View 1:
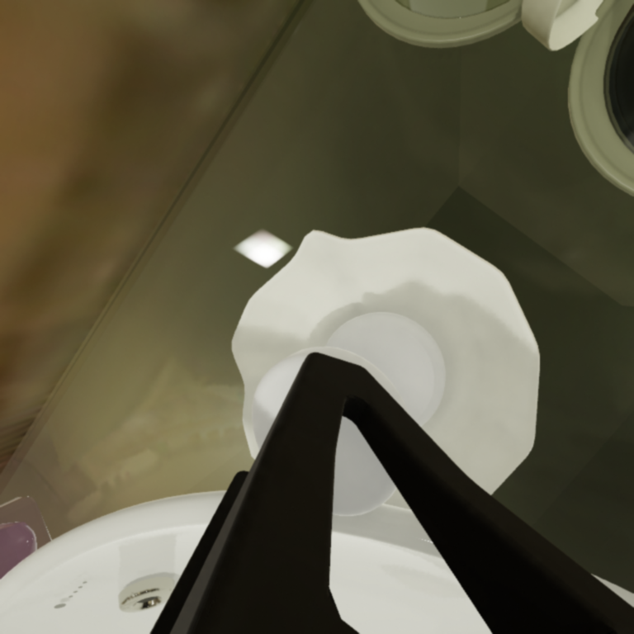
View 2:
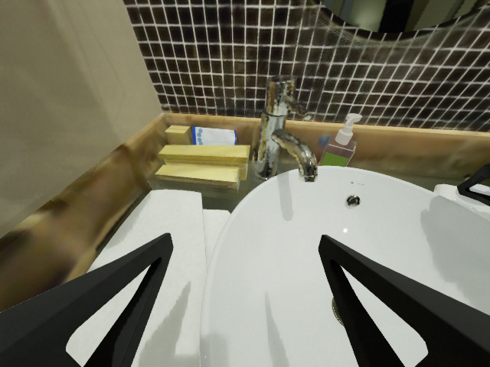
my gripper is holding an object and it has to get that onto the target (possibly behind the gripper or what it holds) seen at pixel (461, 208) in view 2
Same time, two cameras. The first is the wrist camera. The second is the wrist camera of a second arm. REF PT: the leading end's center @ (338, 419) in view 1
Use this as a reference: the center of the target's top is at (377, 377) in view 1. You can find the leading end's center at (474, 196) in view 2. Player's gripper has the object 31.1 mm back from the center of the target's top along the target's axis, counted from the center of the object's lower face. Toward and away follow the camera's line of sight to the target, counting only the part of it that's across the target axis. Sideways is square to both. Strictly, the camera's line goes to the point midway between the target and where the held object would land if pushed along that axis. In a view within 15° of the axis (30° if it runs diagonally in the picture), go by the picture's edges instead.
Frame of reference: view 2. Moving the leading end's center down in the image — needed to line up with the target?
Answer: yes

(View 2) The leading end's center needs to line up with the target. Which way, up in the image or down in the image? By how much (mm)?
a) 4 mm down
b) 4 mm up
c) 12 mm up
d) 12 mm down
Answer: a

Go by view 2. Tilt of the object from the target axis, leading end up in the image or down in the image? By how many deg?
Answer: down, 11°

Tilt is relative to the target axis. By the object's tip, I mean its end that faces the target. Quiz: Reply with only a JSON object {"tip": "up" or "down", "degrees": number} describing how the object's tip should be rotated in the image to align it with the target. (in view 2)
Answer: {"tip": "up", "degrees": 11}

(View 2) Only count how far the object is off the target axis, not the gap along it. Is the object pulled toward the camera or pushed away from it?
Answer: pulled

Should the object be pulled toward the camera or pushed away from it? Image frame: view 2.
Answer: pushed

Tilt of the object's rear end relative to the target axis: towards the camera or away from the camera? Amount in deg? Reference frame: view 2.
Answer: towards, 12°

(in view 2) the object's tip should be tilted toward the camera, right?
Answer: yes
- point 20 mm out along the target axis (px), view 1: (365, 391)
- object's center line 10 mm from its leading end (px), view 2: (478, 192)
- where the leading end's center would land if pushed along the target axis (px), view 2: (456, 207)
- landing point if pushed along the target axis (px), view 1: (362, 393)
